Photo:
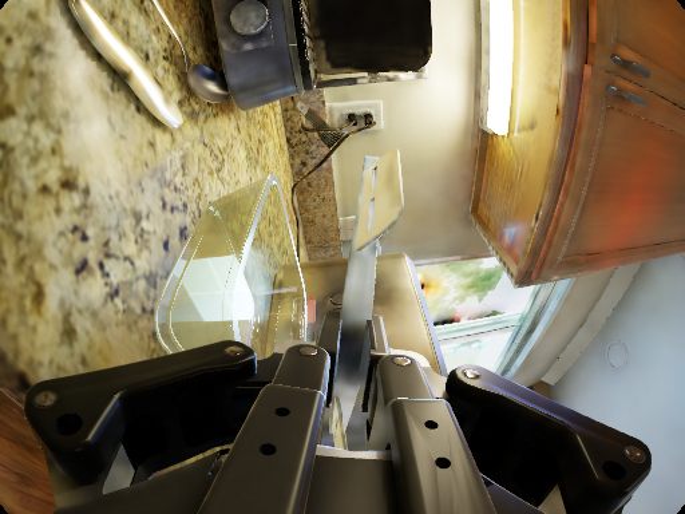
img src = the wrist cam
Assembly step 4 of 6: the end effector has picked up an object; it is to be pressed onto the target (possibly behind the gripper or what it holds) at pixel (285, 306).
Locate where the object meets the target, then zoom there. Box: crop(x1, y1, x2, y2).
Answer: crop(130, 90, 530, 490)
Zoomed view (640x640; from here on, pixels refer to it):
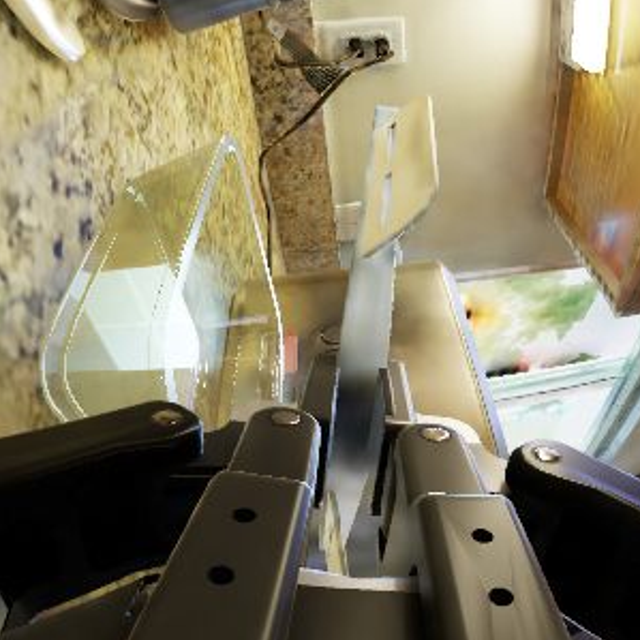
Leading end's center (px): [348, 336]
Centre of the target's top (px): [249, 346]
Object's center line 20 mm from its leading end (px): [390, 341]
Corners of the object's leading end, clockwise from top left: [379, 85], [354, 313], [318, 558], [326, 417]
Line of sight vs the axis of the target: 77°
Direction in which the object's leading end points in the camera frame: [-0.99, -0.12, 0.05]
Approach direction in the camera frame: [-0.99, 0.10, 0.01]
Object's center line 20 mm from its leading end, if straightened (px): [390, 331]
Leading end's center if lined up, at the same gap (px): [348, 338]
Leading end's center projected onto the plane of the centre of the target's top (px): [250, 345]
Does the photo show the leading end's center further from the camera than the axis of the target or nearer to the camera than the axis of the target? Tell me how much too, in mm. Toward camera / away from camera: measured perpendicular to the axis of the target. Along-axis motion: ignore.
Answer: Can't tell exactly from this view: probably between 12.0 mm nearer and 7.0 mm further. A closer look or another angle would help.
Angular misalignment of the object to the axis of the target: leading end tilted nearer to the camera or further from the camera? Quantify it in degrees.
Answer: 0°
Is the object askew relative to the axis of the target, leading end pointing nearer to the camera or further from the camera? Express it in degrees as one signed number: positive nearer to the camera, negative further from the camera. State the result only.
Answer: 0
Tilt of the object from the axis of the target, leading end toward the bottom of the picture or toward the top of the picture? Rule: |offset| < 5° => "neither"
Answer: Up
